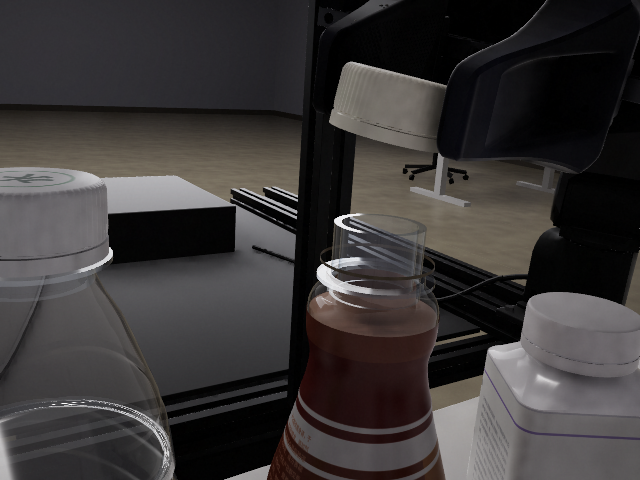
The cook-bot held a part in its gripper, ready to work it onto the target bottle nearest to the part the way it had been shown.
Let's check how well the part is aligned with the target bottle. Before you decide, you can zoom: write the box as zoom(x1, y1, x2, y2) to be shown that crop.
zoom(280, 50, 540, 310)
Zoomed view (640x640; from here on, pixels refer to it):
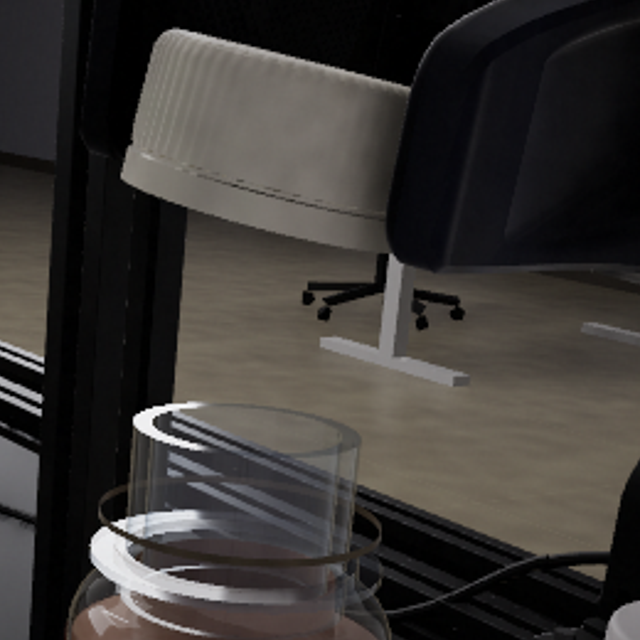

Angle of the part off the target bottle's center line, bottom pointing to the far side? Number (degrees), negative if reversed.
+1
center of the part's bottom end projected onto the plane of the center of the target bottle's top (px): [245, 428]
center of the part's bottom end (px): [264, 211]
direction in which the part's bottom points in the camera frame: [-0.24, 0.93, 0.28]

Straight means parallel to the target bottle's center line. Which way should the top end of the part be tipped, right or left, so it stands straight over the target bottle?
It should be tipped left.
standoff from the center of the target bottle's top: 24 mm
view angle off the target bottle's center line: 77°
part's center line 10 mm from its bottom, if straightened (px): [273, 116]
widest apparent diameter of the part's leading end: 296 px
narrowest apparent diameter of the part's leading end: 32 px
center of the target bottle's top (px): [247, 428]
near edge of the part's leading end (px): [262, 229]
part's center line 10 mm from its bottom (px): [289, 118]
